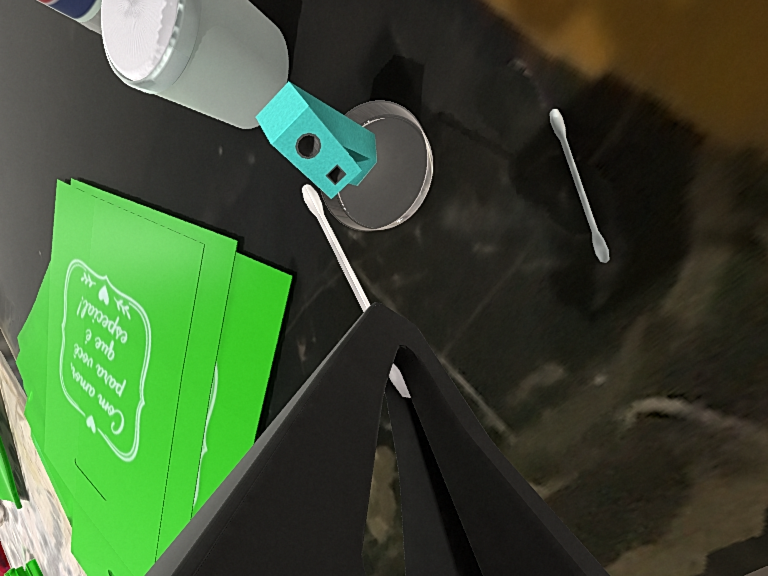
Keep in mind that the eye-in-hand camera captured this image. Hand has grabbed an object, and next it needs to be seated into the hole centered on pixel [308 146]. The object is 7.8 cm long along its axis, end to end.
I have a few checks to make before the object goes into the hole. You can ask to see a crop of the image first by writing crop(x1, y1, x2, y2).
crop(210, 130, 350, 270)
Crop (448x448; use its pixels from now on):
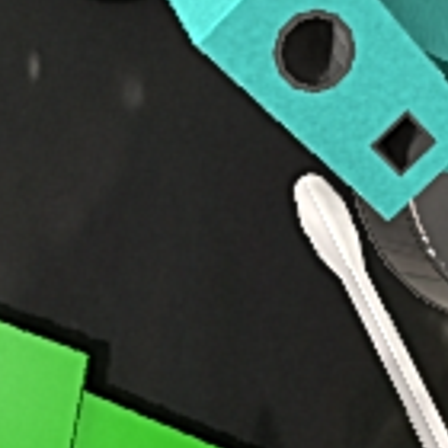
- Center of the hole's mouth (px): (315, 52)
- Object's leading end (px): (306, 181)
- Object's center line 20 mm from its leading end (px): (367, 303)
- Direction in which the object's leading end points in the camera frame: [-0.42, -0.76, 0.50]
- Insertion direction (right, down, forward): [-0.46, -0.71, 0.53]
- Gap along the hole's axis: 26 mm
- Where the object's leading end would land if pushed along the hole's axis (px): (236, 63)

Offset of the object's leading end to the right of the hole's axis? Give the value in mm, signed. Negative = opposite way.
-9

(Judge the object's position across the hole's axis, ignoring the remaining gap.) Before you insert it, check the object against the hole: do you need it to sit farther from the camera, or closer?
Farther

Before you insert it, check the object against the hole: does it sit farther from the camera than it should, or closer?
Closer

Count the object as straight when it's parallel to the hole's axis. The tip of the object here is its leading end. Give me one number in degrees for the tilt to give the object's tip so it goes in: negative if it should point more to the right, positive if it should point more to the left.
+3°

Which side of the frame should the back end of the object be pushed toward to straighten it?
Right

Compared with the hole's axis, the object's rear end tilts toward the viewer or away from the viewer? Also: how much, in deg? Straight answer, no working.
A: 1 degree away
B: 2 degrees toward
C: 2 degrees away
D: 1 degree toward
C
